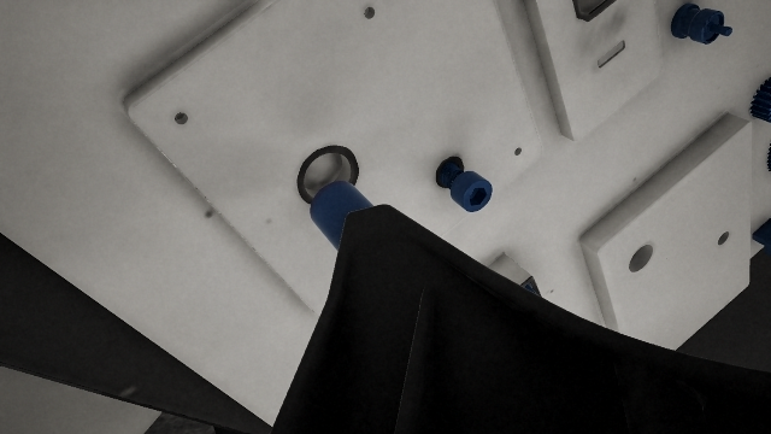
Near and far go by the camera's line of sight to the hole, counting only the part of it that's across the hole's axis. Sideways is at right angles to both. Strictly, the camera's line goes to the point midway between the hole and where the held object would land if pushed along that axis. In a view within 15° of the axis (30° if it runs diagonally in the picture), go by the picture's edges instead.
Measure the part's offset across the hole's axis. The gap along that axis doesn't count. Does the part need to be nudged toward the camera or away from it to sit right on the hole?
Away from it
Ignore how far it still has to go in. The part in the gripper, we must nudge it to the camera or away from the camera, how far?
Away from the camera, 6 mm.
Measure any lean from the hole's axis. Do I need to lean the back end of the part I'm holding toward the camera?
Yes.
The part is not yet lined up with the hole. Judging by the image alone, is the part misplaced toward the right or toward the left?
Toward the left
